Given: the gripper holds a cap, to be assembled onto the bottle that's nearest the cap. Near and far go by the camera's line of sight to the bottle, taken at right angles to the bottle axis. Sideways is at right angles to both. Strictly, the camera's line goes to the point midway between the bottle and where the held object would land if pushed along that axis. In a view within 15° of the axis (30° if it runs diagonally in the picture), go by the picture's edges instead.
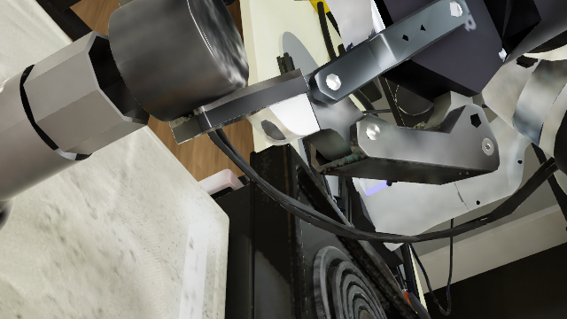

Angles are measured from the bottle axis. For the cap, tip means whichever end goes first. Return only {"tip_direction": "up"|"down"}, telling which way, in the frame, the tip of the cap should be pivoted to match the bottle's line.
{"tip_direction": "down"}
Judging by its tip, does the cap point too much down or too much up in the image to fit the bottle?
up
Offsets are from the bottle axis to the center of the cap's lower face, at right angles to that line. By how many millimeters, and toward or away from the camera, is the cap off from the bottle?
4 mm away from the camera.
